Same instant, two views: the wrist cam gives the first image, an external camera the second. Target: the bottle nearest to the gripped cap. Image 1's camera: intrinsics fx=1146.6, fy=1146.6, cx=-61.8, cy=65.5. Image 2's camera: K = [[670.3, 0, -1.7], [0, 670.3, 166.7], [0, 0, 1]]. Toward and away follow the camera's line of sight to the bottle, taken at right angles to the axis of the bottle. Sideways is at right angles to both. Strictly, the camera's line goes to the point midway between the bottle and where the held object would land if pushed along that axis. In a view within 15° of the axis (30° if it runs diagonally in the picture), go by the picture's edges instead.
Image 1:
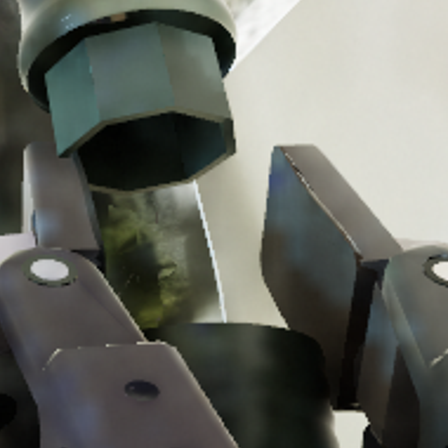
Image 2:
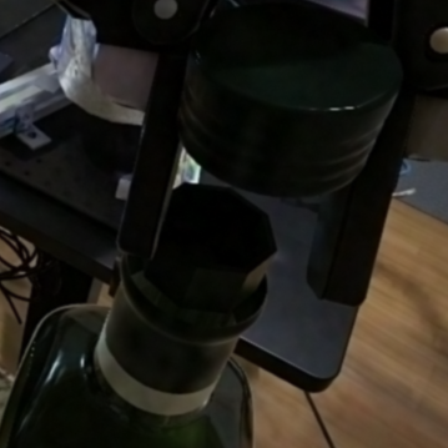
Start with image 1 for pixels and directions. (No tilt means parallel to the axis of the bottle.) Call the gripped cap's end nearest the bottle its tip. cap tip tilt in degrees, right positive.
6
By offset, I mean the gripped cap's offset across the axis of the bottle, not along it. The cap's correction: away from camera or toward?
Toward the camera.
